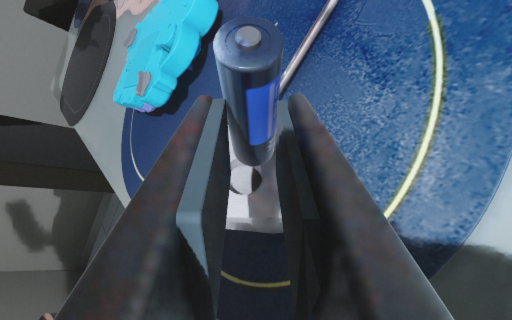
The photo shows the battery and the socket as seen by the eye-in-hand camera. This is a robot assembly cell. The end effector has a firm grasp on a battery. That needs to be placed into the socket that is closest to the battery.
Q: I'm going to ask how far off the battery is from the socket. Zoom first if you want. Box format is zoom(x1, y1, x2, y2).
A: zoom(150, 0, 390, 240)
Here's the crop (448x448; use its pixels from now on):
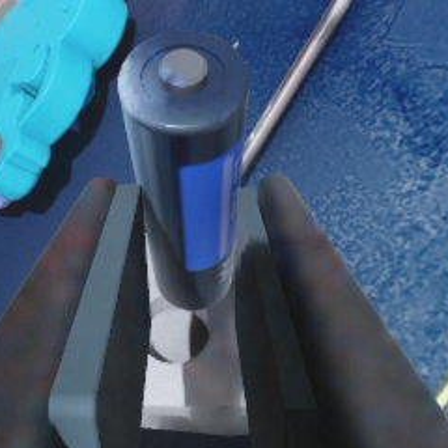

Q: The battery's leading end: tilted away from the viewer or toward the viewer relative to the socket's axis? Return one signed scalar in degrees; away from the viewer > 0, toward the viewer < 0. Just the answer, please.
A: -4

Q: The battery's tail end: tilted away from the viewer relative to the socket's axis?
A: Yes

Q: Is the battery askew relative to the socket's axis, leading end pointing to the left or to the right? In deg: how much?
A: 1 deg left

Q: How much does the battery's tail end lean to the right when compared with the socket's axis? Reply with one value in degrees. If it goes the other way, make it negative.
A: 1

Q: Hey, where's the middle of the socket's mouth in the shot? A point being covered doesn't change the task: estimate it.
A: (173, 328)

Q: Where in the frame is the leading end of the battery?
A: (193, 276)

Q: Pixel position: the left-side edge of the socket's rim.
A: (137, 332)

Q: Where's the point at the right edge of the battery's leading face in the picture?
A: (231, 272)

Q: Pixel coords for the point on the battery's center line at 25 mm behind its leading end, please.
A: (189, 201)

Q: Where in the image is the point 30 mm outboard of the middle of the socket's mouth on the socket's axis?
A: (165, 283)

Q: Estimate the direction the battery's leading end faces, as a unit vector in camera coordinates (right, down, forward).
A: [0.02, 0.40, 0.92]

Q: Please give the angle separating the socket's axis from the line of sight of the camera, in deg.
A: 17

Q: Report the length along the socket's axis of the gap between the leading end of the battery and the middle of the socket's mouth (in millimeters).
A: 33.0

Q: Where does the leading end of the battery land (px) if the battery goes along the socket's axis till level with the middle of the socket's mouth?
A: (196, 327)

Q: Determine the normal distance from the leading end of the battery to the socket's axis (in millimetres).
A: 5.4
